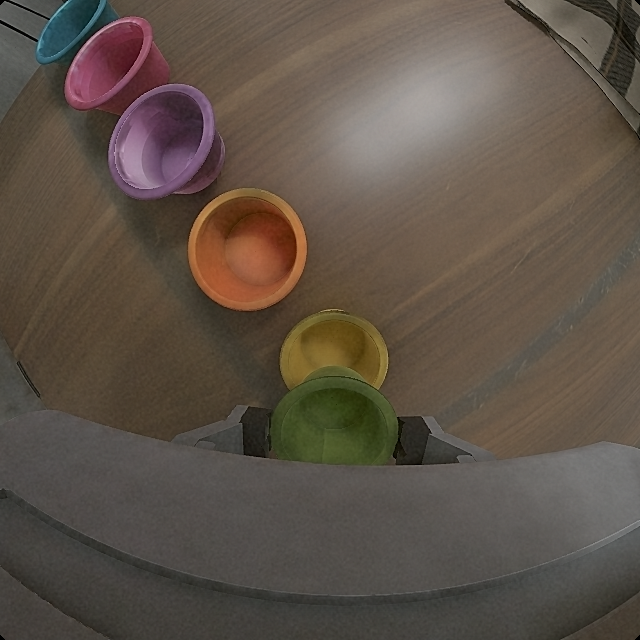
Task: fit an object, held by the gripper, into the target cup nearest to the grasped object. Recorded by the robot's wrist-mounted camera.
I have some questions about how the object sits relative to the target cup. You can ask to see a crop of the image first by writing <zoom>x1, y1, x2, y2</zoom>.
<zoom>250, 290, 440, 480</zoom>
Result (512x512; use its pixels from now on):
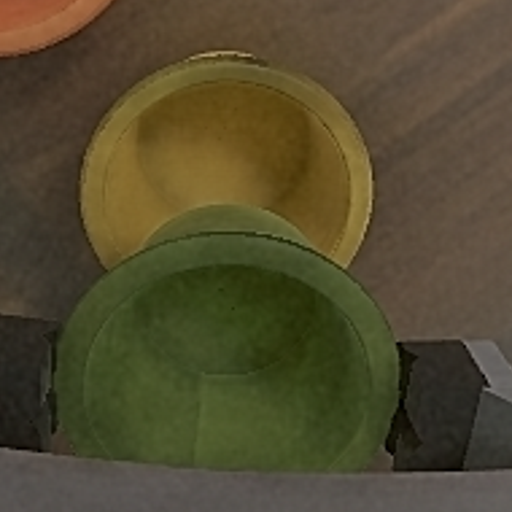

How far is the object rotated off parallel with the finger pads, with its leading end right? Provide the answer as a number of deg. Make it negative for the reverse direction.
1

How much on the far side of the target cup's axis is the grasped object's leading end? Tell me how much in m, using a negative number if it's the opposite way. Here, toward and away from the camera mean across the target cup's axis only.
0.0147

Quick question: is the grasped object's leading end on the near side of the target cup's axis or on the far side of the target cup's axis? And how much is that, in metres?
0.0147 m to the far side

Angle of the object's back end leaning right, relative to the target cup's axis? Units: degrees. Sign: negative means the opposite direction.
-1

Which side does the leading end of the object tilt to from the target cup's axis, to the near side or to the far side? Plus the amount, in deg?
5° to the far side

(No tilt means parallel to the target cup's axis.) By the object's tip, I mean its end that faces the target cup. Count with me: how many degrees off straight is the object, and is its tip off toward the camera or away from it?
5 degrees, away from the camera.

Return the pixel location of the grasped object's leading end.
(227, 295)

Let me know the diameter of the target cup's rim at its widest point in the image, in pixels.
247

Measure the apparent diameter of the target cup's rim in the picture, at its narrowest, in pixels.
227

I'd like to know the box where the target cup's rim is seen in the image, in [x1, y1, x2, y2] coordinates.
[103, 82, 349, 310]

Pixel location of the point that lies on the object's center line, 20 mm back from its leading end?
(227, 344)

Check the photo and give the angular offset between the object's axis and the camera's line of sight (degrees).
23

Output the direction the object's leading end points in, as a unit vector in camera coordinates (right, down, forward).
[0.04, -0.15, 0.99]

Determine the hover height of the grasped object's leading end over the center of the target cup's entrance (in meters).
0.0093

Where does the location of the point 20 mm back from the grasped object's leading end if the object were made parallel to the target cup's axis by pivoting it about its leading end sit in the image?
(228, 354)

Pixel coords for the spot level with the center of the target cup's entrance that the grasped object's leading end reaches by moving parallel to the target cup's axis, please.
(226, 272)
